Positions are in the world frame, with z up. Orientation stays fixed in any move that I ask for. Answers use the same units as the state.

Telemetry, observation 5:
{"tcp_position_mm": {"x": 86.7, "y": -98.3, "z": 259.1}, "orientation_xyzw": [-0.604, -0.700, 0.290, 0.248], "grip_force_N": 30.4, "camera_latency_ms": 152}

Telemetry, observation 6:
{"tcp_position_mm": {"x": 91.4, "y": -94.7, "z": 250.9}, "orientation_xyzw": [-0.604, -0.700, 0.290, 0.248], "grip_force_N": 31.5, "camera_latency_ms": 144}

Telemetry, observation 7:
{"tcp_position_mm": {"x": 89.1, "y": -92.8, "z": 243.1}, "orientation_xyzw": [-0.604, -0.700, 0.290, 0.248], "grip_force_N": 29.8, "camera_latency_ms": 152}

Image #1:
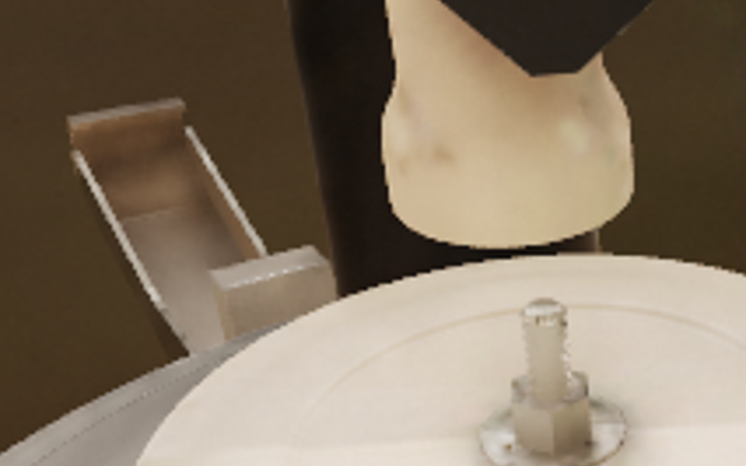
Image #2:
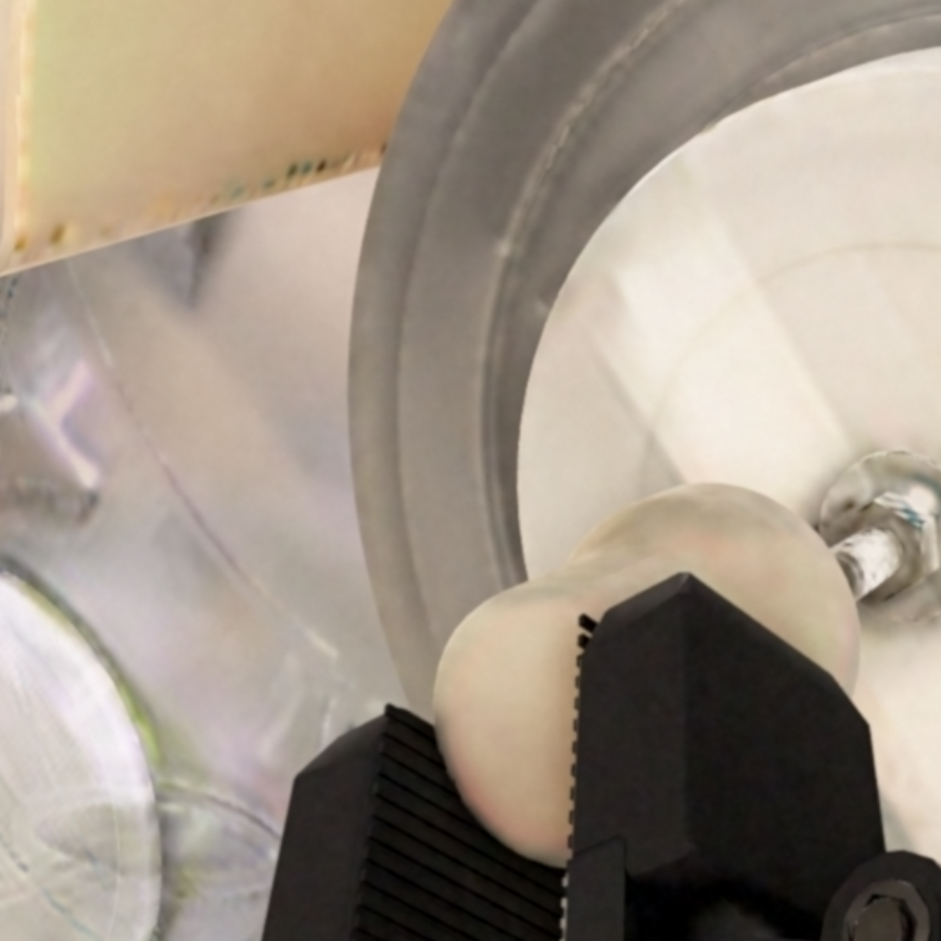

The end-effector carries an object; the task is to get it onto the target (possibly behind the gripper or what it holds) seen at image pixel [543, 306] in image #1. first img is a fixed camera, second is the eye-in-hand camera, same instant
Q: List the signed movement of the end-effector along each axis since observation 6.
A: {"x": -2.3, "y": 1.9, "z": -7.8}
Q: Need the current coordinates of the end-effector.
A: {"x": 89.1, "y": -92.8, "z": 243.1}
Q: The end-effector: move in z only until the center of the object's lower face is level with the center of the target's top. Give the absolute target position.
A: {"x": 89.1, "y": -92.8, "z": 228.9}
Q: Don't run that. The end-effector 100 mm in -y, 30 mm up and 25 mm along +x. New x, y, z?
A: {"x": 114.1, "y": -192.8, "z": 273.1}
